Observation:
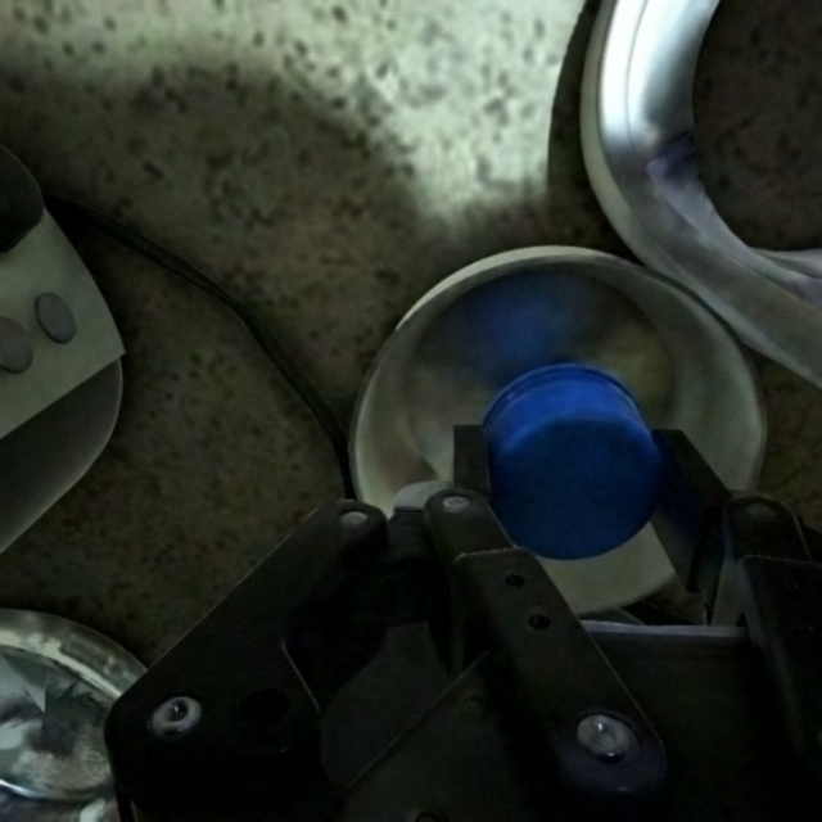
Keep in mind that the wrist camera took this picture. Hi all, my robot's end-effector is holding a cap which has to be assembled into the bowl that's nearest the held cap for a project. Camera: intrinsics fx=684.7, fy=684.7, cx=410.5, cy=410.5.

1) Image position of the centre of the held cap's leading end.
[559, 439]

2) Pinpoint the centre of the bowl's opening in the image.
[552, 460]

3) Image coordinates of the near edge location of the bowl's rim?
[497, 273]

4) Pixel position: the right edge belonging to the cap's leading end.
[642, 416]

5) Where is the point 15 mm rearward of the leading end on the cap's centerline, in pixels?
[567, 468]

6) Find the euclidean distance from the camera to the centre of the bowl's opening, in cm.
19.1 cm

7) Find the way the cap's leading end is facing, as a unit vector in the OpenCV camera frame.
[0.06, -0.43, 0.90]

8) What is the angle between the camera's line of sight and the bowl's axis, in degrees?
30

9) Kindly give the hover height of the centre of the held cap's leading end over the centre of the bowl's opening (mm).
6

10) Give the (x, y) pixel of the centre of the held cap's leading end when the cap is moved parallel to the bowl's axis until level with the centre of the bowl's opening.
[556, 429]

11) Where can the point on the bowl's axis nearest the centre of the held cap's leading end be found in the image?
[555, 471]

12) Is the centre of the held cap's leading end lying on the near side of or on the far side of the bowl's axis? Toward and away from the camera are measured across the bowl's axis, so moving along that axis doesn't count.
near side

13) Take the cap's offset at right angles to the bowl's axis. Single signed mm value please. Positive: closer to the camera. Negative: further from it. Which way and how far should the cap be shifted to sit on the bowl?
-9

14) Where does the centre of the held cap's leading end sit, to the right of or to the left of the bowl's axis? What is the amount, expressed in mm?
3 mm right

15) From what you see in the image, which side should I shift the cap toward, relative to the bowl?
The left

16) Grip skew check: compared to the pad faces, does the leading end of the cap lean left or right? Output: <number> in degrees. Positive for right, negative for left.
+1

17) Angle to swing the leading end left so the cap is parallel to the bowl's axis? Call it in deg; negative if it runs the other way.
0
